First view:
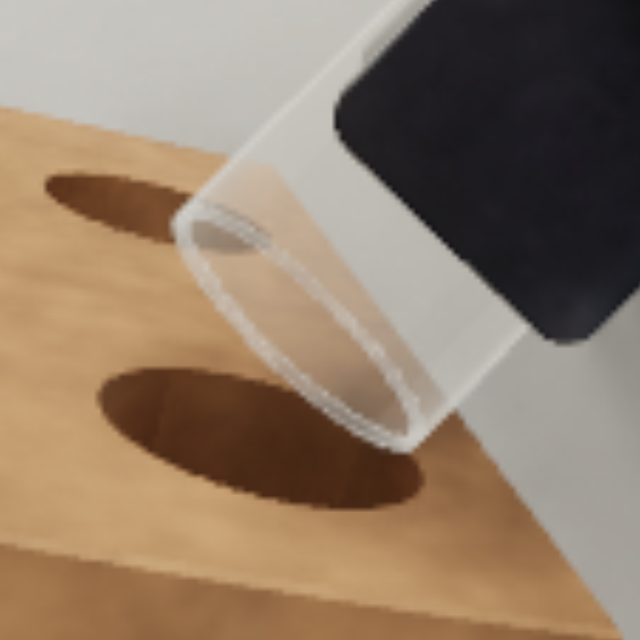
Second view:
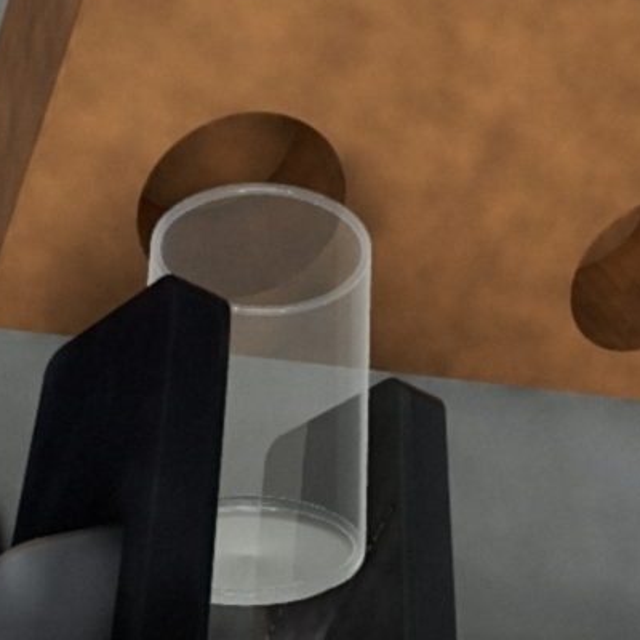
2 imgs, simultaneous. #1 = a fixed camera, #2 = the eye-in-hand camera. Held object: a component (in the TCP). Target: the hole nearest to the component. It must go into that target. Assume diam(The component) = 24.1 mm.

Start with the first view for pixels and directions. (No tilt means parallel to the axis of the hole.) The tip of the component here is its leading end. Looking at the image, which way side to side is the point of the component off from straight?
Left
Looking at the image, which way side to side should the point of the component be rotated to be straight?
Right
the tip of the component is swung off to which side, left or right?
left
